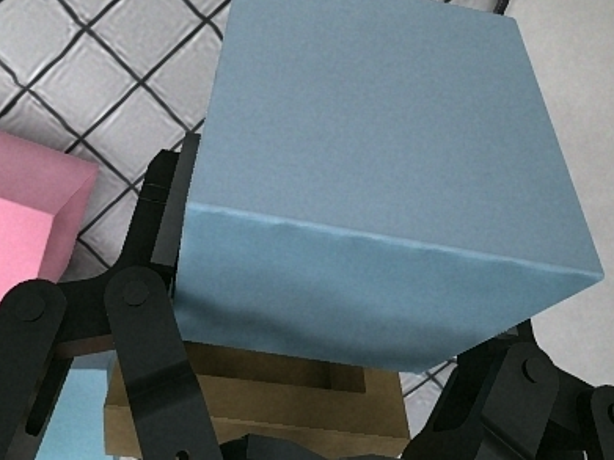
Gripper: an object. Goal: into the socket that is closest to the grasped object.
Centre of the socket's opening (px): (266, 290)
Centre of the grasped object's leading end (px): (302, 243)
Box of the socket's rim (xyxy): [155, 209, 366, 395]
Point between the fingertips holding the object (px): (331, 179)
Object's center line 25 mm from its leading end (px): (324, 203)
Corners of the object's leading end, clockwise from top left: (210, 137), (400, 173), (419, 378), (168, 339)
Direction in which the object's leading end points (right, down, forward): [-0.18, 0.58, 0.79]
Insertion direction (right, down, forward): [-0.19, 0.74, 0.64]
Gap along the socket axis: 53.2 mm
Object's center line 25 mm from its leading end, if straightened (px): (324, 188)
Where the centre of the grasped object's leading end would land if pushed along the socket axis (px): (268, 330)

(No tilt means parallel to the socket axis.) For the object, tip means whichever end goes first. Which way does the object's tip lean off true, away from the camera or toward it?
Away

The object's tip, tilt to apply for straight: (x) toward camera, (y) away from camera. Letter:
x

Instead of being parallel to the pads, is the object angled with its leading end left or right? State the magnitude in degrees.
1 degree right

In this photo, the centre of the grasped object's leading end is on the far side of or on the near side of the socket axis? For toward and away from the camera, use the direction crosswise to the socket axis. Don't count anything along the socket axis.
Near side

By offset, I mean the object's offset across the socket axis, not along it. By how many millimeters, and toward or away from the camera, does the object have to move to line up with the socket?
16.4 mm away from the camera.

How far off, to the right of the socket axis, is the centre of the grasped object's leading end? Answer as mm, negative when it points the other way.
6.5

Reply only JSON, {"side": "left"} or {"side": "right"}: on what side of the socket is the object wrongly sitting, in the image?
{"side": "right"}

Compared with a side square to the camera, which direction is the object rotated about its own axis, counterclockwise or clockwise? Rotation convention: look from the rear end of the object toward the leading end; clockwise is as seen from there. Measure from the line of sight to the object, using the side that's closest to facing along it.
Counterclockwise

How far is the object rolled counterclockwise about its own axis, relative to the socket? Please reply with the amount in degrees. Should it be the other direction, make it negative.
-2

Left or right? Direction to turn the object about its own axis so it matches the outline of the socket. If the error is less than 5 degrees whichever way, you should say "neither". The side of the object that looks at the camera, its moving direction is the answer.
neither
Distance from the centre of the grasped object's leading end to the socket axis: 17.6 mm
